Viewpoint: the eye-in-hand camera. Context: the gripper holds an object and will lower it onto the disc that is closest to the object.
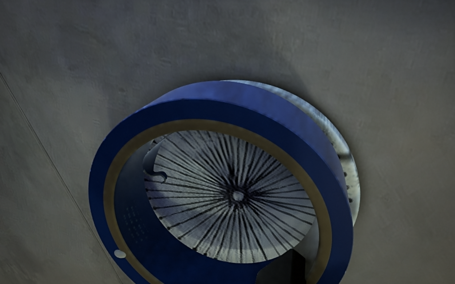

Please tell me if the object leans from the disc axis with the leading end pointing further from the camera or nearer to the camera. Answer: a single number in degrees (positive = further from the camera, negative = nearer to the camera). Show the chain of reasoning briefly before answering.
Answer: Leading end at (225, 193)
20 mm back along its center line: (211, 222)
If it were straight, that would be at (210, 225)
The difference has a component of 2.4 px nearer to the camera
At about 2.02 px/mm, that's 2.4 / 2.02 = 1.2 mm
Its tail end leans asin(1.2 / 20) = 3° that way, so its leading end points further from the camera
Answer: 3
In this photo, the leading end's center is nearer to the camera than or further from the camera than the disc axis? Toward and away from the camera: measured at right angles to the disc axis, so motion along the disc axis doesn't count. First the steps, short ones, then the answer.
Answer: Leading end at (225, 193), disc at (237, 194)
Gap along the axis ≈ 11.1 mm
Pushed straight on, it lands at (232, 179)
Its miss has a component of 11.9 px nearer to the camera
Scale that way ≈ 1.77 px/mm
Offset = 11.9 / 1.77 = 6.7 mm
Answer: nearer
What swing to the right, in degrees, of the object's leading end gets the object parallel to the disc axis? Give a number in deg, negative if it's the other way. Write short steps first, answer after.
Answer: Leading end at (225, 193)
20 mm back along its center line: (211, 222)
If it were straight, that would be at (210, 225)
The difference has a component of 0.1 px to the right
At about 2.75 px/mm, that's 0.1 / 2.75 = 0.0 mm
Its tail end leans asin(0.0 / 20) = 0° that way
Answer: 0
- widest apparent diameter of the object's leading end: 231 px
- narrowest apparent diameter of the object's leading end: 191 px
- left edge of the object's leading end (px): (124, 148)
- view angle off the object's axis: 36 degrees
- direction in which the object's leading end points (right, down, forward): [0.24, -0.39, 0.89]
